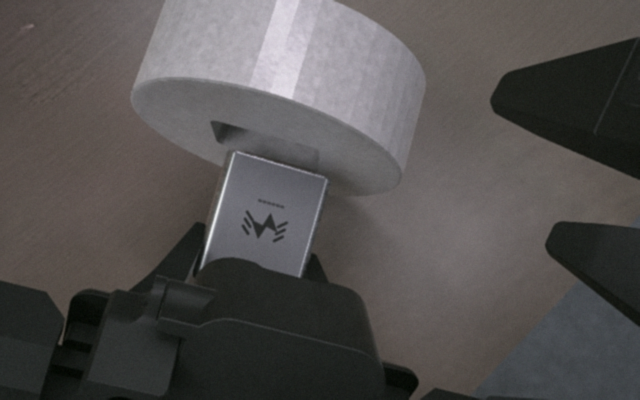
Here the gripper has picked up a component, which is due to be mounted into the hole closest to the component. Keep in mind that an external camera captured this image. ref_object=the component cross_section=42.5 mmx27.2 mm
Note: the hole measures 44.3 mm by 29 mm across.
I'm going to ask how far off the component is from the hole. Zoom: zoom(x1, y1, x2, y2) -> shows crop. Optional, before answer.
zoom(170, 80, 400, 310)
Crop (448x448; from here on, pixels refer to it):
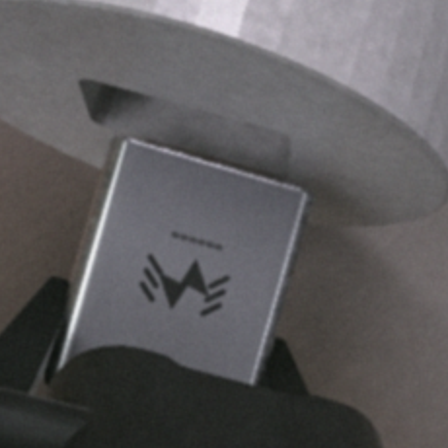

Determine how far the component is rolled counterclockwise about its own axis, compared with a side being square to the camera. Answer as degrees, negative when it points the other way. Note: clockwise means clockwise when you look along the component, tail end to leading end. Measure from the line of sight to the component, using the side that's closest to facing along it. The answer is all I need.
-6

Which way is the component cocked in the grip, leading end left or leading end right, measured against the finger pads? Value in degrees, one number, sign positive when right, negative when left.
0

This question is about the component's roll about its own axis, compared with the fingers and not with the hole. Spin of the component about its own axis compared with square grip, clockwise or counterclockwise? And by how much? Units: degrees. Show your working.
Across its leading end, its midline runs from [113, 135] to [308, 192]
Square in the fingers, that would run from [113, 135] to [307, 192]
So it's rolled about 1° counterclockwise
Answer: 1° counterclockwise

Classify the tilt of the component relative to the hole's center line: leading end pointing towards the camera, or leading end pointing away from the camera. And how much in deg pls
14° towards

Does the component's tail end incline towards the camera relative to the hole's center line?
No

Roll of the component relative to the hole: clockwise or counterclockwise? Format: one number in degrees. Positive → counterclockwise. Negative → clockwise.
-12

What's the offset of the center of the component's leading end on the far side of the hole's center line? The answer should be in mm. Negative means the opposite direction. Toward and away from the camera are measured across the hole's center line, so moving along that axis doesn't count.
2.7

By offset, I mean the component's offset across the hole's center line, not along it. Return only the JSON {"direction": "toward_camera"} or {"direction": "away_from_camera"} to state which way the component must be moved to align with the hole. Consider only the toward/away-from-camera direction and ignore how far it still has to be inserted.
{"direction": "toward_camera"}

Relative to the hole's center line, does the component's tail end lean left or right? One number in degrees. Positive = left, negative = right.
-1

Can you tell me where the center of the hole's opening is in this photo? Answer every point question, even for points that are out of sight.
[186, 128]

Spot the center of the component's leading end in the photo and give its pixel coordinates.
[211, 164]

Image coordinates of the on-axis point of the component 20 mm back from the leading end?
[185, 256]

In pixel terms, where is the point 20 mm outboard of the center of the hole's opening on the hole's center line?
[158, 218]

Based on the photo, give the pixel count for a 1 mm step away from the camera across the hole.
1.4

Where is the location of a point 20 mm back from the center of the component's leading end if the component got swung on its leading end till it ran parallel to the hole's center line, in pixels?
[184, 253]

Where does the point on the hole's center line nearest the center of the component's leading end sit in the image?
[179, 150]

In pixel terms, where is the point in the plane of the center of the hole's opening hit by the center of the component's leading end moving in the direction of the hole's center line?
[218, 142]

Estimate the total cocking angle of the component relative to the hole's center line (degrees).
14
